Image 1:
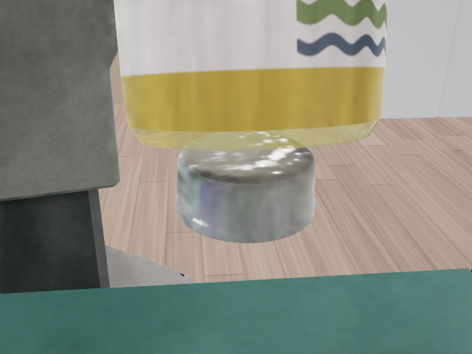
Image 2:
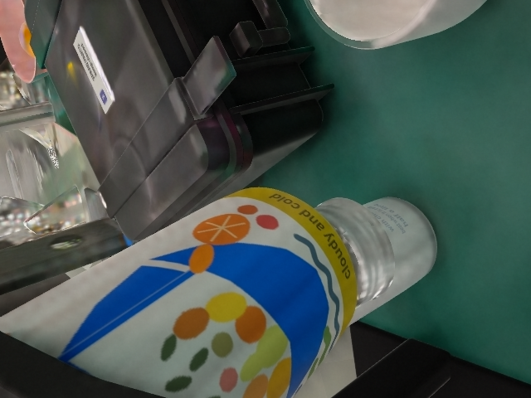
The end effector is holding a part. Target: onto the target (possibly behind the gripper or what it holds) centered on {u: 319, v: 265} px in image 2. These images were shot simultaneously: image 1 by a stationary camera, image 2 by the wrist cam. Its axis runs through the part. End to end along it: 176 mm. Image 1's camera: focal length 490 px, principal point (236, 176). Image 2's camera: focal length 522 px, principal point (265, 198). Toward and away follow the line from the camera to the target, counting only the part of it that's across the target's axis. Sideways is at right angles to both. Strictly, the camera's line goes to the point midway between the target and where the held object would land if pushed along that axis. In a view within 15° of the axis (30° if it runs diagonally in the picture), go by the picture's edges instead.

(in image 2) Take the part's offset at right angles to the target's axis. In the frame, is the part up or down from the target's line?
It's up from the line in the frame.
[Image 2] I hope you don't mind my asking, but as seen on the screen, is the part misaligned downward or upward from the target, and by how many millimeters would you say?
Upward, 6.5 mm
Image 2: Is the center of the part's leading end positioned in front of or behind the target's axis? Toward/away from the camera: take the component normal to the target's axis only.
Behind
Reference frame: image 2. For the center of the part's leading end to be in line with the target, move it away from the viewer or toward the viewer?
Toward
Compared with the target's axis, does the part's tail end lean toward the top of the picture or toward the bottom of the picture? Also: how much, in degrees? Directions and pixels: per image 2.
9° down
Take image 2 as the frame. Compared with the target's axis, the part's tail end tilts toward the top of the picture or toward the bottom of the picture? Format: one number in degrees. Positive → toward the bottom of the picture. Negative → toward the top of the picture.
+9
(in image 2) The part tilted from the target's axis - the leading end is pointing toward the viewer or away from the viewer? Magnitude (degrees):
12° away
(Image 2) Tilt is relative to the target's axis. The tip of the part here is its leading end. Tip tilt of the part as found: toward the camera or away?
As found, the tip is tilted 12° away from the camera.
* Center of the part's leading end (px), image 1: (254, 135)
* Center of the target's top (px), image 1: (246, 152)
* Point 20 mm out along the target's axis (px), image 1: (248, 83)
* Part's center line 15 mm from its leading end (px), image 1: (252, 76)
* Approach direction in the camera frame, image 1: [-0.01, 0.90, 0.43]
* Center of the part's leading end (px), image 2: (282, 264)
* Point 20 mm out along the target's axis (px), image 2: (279, 287)
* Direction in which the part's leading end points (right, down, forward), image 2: [0.56, -0.35, 0.75]
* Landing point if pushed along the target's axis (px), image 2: (300, 255)
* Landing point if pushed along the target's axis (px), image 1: (253, 167)
